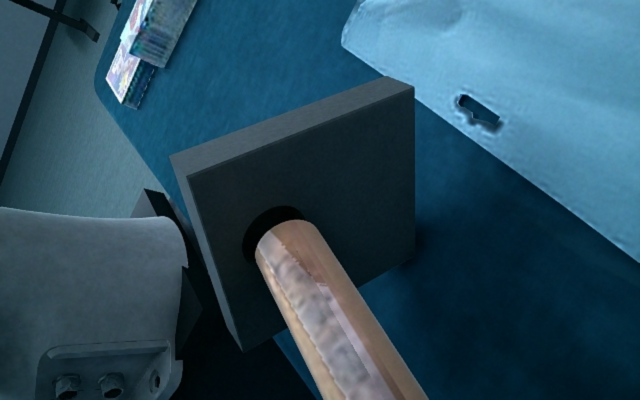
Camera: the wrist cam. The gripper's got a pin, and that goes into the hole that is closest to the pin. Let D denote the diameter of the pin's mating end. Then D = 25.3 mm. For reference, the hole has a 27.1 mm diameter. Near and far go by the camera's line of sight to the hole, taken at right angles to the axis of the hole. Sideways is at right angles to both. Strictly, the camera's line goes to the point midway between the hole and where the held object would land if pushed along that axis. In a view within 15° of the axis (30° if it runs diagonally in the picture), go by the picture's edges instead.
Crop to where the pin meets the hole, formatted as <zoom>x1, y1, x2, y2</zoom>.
<zoom>130, 90, 440, 400</zoom>
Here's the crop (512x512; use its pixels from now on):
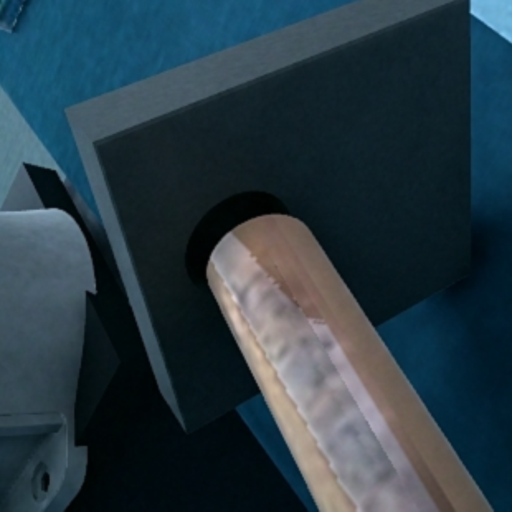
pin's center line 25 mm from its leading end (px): (303, 334)
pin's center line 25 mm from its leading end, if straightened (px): (316, 313)
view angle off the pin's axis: 50.3 degrees
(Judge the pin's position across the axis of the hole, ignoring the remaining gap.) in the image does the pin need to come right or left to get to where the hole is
left
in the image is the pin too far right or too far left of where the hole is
too far right
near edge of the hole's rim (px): (208, 211)
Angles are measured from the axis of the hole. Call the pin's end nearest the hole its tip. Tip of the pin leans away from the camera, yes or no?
No
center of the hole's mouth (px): (240, 244)
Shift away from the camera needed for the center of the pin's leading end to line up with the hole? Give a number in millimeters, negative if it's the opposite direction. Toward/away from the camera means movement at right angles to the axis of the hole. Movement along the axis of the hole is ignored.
-1.9
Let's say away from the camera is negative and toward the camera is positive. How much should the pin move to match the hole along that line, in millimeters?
+1.9 mm
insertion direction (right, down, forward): [-0.53, -0.43, 0.73]
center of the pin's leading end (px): (256, 252)
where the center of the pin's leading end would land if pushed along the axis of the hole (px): (249, 244)
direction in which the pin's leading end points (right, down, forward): [-0.43, -0.61, 0.67]
